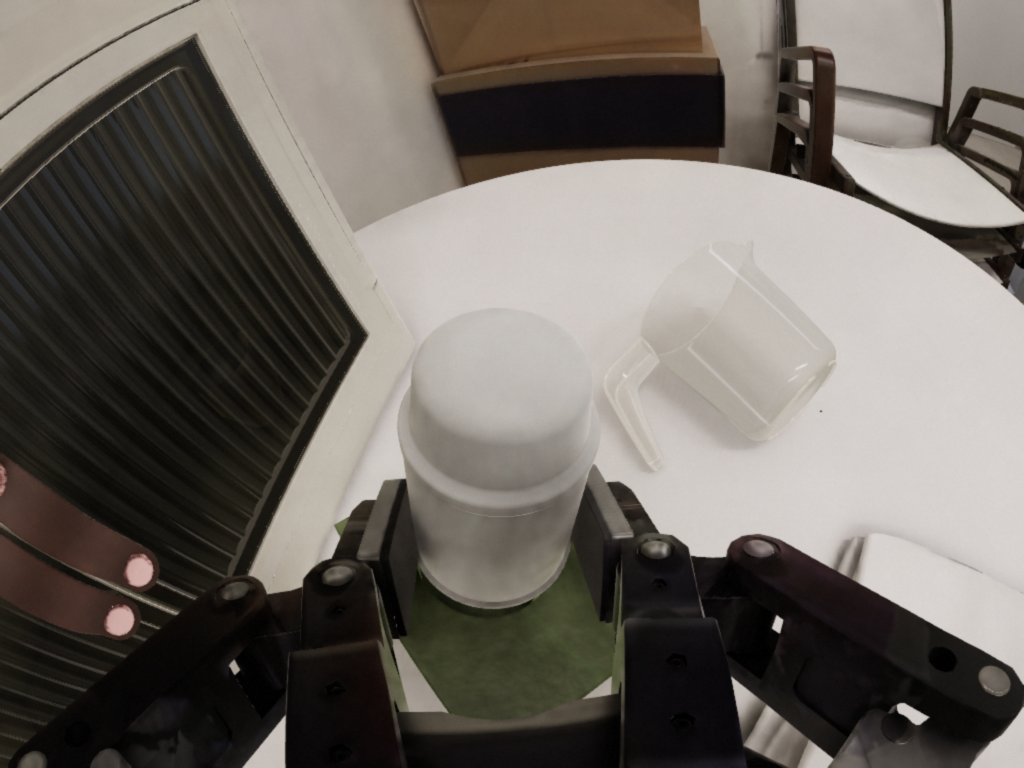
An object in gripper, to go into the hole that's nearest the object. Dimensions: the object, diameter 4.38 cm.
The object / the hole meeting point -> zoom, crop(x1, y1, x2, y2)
crop(210, 300, 640, 730)
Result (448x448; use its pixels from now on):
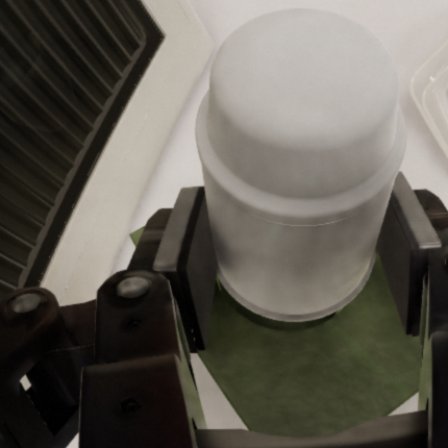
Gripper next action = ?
Tilt the object's rear end 8 deg down in the image, pivoting on its leading end. Shift the object 0.5 mm left. Then guide it straight in.
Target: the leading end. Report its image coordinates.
[292, 244]
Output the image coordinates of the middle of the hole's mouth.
[287, 257]
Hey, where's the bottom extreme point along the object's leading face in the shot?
[292, 323]
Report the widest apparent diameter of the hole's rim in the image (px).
149 px
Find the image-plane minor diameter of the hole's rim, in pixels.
141 px
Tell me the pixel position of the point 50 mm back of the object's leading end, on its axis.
[304, 135]
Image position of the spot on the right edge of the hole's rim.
[361, 258]
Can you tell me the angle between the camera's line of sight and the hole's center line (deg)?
14 deg
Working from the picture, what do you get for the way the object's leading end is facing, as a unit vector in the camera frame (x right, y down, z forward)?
[-0.08, 0.66, 0.75]
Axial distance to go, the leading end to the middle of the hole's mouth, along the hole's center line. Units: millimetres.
Unclear when looking along the axis: probably 7 to 23 mm. A look from the side would help.
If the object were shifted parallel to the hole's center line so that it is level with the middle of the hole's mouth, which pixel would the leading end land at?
[289, 258]
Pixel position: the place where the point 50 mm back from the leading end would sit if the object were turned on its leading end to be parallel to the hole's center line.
[311, 168]
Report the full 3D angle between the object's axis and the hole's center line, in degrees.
8 deg
